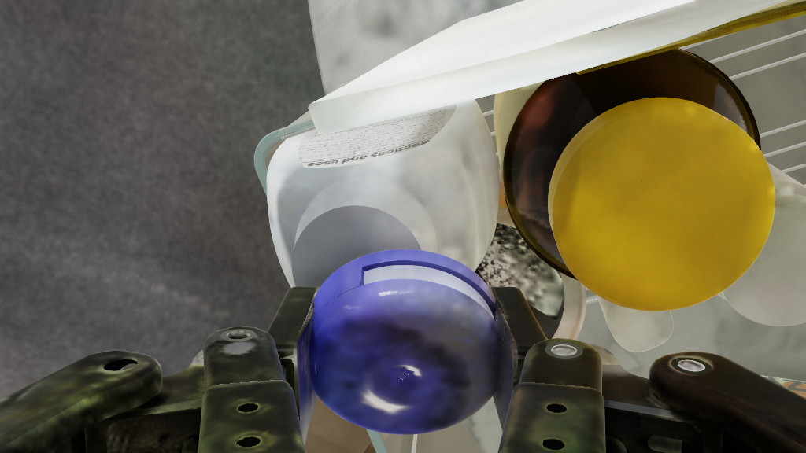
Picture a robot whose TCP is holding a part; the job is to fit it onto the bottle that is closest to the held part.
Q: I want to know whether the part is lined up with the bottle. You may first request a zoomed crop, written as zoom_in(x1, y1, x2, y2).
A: zoom_in(220, 13, 660, 453)
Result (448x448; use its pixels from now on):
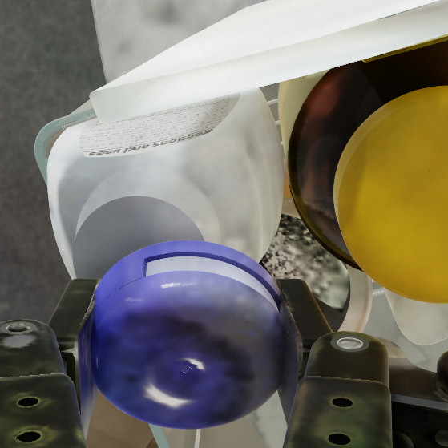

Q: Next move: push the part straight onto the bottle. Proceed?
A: No. Swing the part's tail end 8.1° to the left and 15.5° nearer to the camera, pivoting on its leading end. Move the part 13 mm to the left and 4 mm nearer to the camera. Then push it straight on.

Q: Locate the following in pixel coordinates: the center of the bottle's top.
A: (139, 261)

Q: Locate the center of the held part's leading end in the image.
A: (187, 315)

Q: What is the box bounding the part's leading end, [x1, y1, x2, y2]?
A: [92, 239, 284, 381]

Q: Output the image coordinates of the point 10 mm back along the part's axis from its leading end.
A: (187, 350)

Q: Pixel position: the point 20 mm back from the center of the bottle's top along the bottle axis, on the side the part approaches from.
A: (125, 299)

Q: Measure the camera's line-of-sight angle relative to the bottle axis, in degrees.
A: 23.5

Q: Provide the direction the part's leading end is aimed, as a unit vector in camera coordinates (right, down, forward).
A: [0.01, -0.58, 0.81]

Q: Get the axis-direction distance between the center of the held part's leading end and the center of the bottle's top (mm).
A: 12

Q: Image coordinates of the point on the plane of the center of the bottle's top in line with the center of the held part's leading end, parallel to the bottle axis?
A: (192, 292)
